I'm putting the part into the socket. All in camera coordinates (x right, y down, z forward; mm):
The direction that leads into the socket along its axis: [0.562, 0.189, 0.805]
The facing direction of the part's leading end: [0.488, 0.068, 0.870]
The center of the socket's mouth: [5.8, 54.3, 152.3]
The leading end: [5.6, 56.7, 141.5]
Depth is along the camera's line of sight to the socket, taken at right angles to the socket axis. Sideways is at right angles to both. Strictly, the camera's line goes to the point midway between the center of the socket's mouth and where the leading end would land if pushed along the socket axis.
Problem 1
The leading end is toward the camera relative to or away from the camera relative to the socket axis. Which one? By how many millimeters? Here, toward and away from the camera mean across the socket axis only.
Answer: Toward, 4.1 mm

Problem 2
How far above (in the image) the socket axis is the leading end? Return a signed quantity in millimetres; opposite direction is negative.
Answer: -6.0

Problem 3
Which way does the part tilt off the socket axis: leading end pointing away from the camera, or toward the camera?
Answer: Away

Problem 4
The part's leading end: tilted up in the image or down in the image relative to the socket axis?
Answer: Up
